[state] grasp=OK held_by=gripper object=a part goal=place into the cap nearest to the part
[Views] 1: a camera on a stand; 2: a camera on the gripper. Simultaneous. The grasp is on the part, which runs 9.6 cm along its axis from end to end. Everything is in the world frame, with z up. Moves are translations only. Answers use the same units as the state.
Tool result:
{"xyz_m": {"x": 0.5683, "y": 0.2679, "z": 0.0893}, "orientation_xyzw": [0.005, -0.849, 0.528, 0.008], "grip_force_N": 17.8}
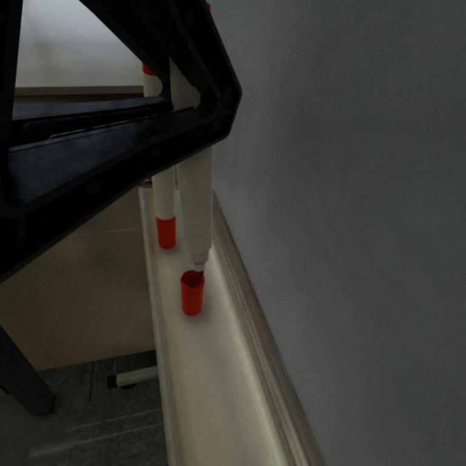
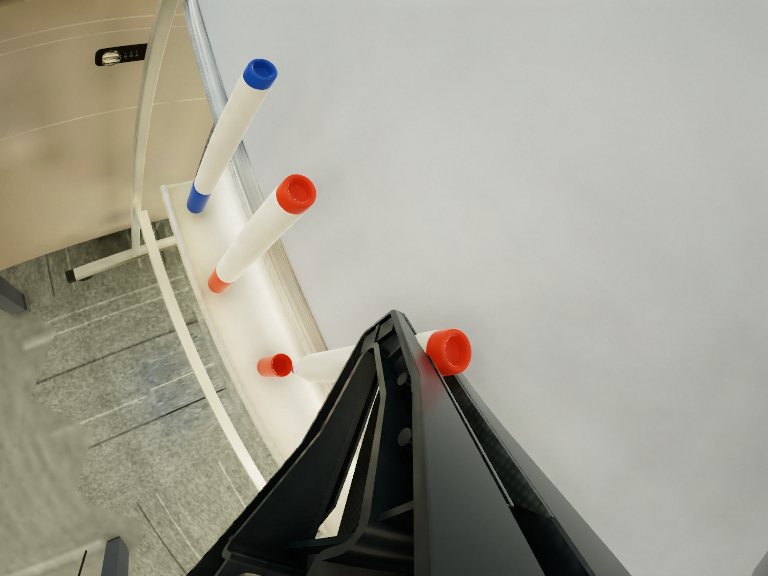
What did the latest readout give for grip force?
17.8 N
